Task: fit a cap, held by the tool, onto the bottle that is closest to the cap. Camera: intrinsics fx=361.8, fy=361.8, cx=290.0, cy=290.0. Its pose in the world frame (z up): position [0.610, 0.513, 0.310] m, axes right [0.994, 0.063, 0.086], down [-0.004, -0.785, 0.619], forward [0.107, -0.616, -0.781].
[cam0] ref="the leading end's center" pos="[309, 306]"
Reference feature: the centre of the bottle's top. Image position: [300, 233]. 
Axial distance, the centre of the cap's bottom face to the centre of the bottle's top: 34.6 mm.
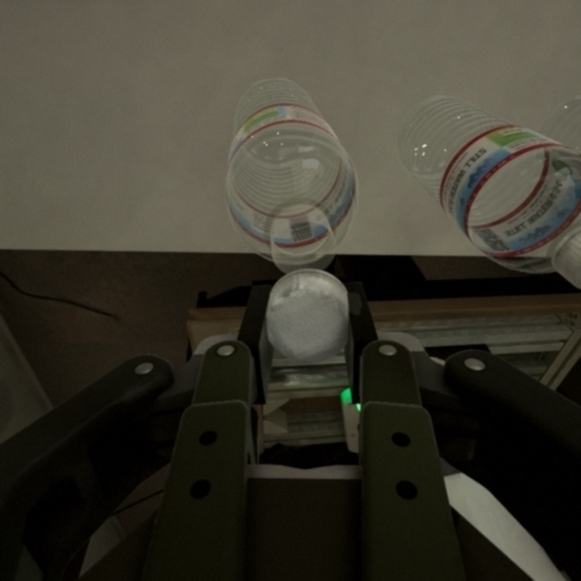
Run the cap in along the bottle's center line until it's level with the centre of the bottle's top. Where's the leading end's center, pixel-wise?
[298, 252]
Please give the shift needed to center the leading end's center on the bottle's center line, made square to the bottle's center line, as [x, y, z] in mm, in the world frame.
[-0.1, 9.4, 0.0]
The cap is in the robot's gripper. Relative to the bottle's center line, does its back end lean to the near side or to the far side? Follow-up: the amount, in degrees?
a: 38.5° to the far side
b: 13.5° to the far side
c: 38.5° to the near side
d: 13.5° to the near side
d
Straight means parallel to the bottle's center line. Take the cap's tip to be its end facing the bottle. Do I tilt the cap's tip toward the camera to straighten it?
Yes.
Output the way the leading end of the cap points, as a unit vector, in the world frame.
[0.17, -0.20, -0.97]
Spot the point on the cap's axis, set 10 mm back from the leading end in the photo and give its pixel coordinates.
[308, 321]
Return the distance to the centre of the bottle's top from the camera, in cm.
14.9 cm
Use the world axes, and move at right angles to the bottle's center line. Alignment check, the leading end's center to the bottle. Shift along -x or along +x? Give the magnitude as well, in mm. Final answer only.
0.1 mm -x
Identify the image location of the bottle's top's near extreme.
[293, 199]
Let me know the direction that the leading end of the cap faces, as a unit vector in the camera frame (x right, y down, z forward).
[0.07, -0.44, 0.89]
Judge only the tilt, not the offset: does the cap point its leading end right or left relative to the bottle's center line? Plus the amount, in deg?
6.5° right
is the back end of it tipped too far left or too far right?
left
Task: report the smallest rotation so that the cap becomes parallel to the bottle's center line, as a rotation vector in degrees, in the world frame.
[11, 10, 0]
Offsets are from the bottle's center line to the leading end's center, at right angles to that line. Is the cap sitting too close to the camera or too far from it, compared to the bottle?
Too far
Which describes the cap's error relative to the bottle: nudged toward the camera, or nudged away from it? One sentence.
It's nudged away from the camera.
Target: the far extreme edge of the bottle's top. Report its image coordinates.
[306, 262]
